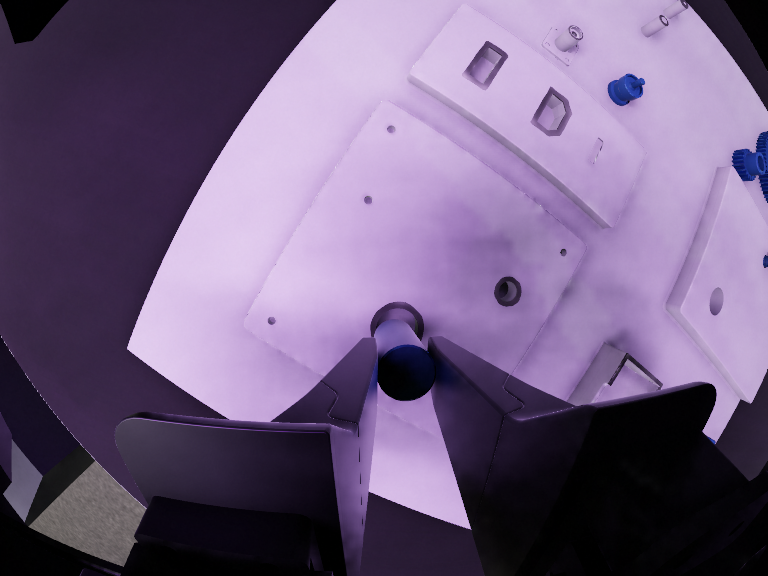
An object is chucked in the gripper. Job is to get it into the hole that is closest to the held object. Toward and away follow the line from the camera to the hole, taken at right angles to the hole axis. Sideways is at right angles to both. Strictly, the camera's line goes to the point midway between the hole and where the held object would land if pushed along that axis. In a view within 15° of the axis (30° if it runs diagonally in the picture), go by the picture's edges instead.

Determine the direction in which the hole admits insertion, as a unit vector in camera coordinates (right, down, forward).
[-0.08, -0.13, 0.99]
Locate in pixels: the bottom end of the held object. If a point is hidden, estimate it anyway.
(393, 338)
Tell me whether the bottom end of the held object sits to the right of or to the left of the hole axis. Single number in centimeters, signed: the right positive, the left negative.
-0.27
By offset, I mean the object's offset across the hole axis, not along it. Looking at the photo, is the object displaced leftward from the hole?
Yes
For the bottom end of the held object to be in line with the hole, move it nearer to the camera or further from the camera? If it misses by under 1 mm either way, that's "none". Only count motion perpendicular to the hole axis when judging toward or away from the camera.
nearer
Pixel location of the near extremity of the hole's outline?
(389, 309)
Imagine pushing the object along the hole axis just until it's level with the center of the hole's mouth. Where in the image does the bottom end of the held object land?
(393, 337)
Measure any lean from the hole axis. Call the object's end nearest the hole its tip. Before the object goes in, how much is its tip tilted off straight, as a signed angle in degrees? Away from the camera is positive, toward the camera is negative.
+5°
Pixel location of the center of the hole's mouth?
(397, 329)
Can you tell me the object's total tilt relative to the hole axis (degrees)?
5 deg
